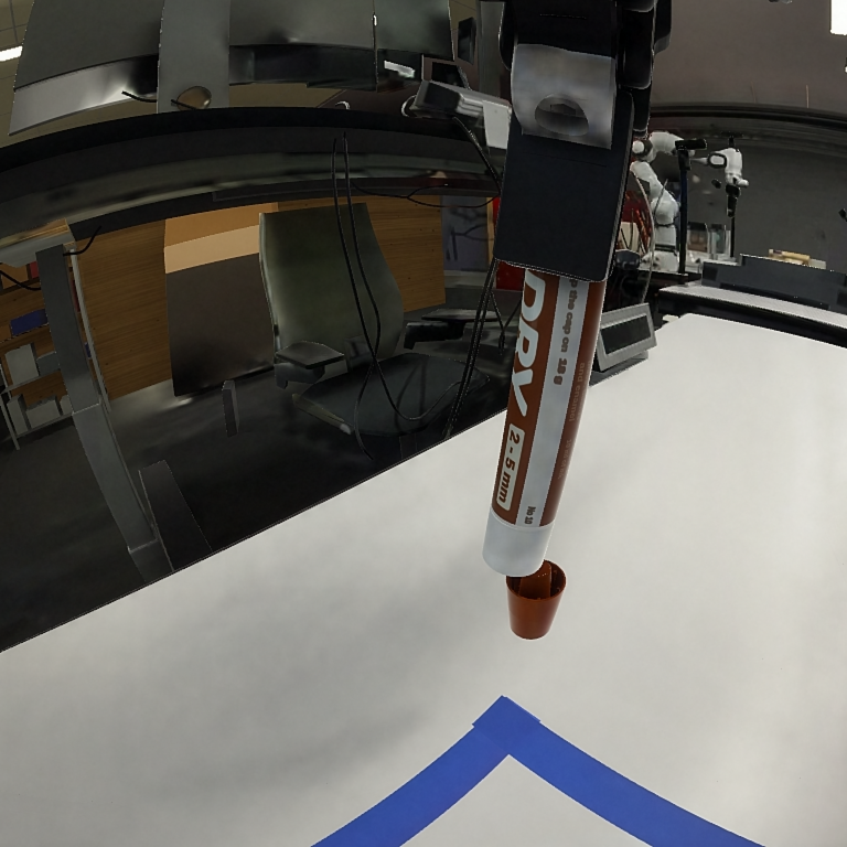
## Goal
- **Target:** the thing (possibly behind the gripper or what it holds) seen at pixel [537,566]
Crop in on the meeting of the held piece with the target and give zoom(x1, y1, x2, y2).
zoom(430, 430, 640, 640)
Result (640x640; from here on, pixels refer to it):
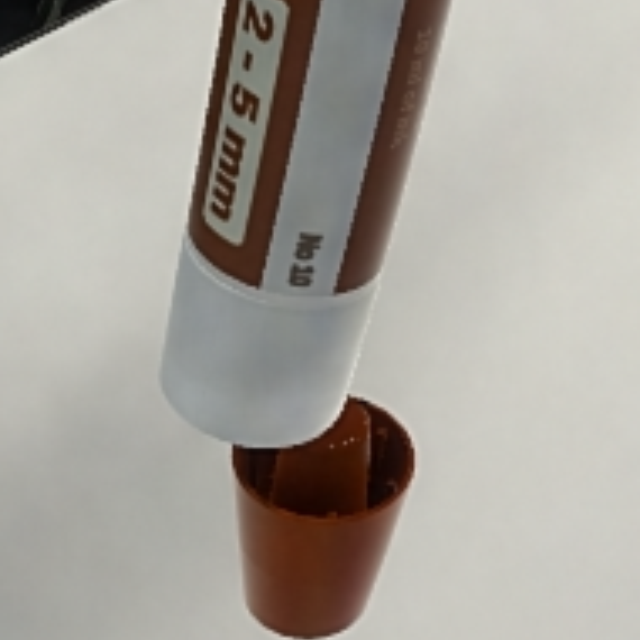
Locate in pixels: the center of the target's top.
(328, 417)
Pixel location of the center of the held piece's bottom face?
(251, 383)
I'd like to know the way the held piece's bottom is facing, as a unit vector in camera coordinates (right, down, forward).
[-0.07, 0.91, 0.42]
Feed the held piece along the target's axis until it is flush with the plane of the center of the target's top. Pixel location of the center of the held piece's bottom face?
(247, 451)
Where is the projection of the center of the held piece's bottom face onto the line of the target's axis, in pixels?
(335, 349)
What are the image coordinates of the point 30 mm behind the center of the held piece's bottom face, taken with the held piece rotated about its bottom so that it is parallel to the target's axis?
(262, 107)
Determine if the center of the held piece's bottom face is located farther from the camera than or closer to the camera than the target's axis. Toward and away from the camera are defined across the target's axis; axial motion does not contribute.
closer
